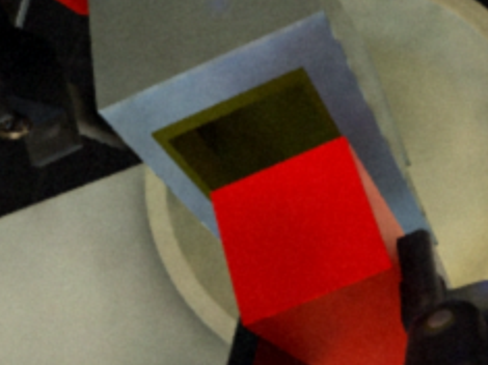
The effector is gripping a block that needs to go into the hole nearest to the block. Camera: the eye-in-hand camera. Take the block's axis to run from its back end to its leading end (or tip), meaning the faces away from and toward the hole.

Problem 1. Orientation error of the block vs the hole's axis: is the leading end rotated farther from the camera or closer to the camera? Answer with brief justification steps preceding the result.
If it were straight, the block would be seen about 59° from end-on
It's seen about 62° from end-on
Its back end leans 62 - 59 = 3° farther from the camera, so its leading end points closer to the camera
So: closer
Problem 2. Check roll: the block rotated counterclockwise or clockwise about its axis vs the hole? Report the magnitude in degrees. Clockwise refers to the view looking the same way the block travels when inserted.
1° counterclockwise
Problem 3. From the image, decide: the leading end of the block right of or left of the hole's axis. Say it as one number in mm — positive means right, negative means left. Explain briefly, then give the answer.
Leading end at (323, 222), hole at (284, 182)
Gap along the axis ≈ 14.9 mm
Pushed straight in, it lands at (306, 170)
Its miss has a component of 24.6 px right
Scale that way ≈ 4.27 px/mm
Offset = 24.6 / 4.27 = 5.8 mm
So: 5.8
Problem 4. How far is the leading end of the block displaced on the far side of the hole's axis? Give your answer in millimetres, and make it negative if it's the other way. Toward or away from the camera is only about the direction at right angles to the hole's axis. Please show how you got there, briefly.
Leading end at (323, 222), hole at (284, 182)
Gap along the axis ≈ 14.9 mm
Pushed straight in, it lands at (306, 170)
Its miss has a component of 5.5 px closer to the camera
Scale that way ≈ 2.45 px/mm
Offset = 5.5 / 2.45 = 2.2 mm
So: -2.2
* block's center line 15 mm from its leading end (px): (342, 281)
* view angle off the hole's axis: 55°
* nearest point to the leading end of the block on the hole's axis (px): (300, 235)
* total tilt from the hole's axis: 4°
